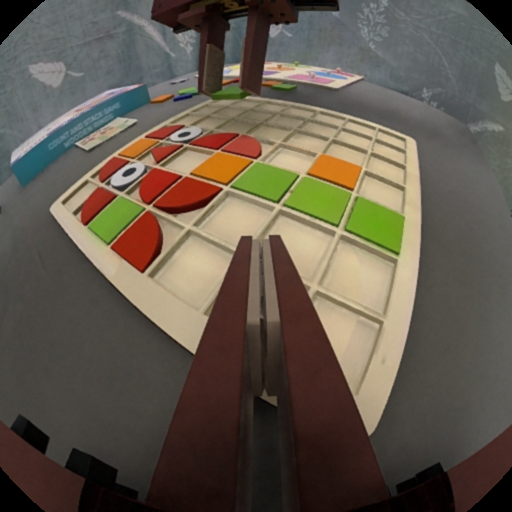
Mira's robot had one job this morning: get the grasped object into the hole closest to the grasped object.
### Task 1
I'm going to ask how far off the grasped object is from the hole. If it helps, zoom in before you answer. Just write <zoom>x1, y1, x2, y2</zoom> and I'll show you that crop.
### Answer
<zoom>190, 60, 290, 160</zoom>
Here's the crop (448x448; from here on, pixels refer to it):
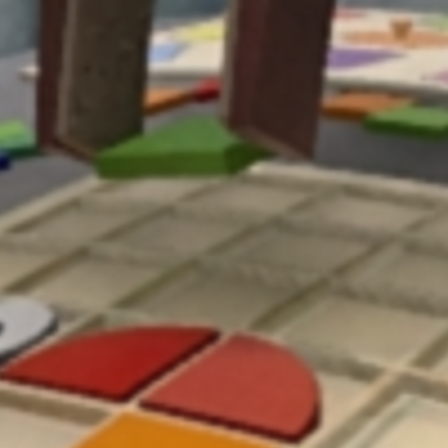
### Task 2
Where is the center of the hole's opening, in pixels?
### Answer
(218, 289)
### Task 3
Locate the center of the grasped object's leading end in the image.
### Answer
(207, 157)
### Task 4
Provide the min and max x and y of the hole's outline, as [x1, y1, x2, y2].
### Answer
[111, 257, 322, 328]
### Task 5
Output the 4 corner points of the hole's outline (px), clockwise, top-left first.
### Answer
(111, 307), (202, 257), (322, 275), (237, 328)
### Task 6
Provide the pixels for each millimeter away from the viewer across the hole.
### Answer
2.0
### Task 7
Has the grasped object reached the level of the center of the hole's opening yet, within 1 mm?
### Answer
no
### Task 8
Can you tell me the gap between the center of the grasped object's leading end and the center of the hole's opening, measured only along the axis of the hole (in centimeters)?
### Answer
2.51
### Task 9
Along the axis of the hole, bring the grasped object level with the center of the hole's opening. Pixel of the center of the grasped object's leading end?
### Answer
(219, 289)
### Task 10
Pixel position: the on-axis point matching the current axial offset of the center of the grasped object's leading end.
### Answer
(206, 157)
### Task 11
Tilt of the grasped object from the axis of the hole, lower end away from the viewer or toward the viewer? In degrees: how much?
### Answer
2° toward
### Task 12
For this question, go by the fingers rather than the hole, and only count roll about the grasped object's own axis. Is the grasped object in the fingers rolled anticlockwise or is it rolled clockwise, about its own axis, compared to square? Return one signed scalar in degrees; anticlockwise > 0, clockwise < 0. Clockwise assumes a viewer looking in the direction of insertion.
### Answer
-9
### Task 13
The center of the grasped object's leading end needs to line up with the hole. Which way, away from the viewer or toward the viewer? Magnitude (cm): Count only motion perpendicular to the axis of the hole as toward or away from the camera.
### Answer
Unclear from this view: probably between 0.40 cm toward and 0.60 cm away. I'd look again from closer, or from another side.
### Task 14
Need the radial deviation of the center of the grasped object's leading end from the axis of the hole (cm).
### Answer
0.01
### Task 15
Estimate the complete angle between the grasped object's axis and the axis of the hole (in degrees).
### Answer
5
